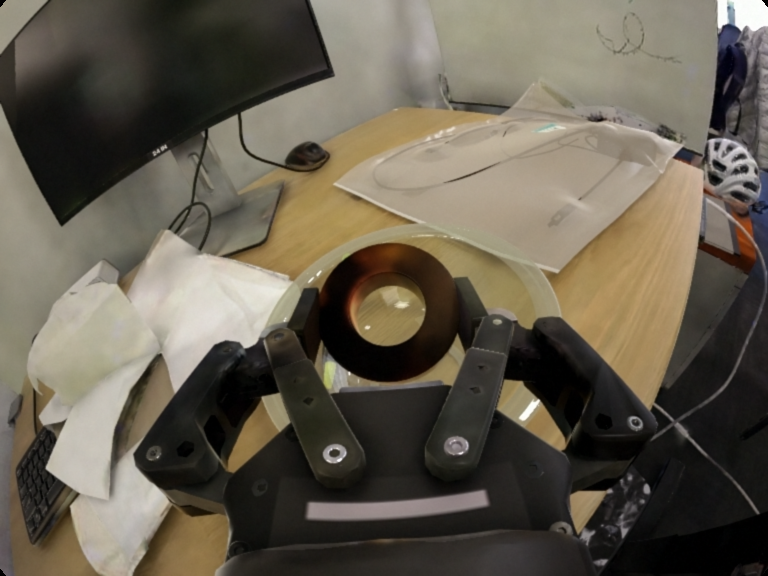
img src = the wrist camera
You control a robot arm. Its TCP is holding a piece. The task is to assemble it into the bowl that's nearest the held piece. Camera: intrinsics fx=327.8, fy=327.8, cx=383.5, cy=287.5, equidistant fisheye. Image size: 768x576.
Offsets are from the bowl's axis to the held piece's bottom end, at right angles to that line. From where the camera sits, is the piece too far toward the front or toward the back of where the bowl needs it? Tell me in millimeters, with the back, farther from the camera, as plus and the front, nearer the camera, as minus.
-11.5 mm
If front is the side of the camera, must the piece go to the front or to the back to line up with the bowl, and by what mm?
To the back, 11.5 mm.
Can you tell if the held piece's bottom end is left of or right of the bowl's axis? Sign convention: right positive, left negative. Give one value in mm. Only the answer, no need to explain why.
-5.7
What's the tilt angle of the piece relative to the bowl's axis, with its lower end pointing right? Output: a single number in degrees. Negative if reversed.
-0.2
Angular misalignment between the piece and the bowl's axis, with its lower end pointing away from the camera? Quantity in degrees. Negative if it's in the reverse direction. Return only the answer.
25.0
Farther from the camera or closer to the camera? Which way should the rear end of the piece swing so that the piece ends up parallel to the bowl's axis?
Farther
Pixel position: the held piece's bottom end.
(391, 318)
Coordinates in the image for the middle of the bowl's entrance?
(402, 316)
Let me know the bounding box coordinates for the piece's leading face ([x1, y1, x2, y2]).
[327, 258, 457, 384]
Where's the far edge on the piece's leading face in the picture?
(372, 262)
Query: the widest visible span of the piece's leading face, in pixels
131
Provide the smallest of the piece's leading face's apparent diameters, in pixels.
125
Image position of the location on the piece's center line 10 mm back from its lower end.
(389, 313)
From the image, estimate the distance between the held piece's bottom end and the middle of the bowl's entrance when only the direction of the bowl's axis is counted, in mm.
14.1
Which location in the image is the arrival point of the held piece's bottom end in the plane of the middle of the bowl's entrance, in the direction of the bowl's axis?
(397, 335)
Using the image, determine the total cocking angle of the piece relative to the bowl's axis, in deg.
25.0
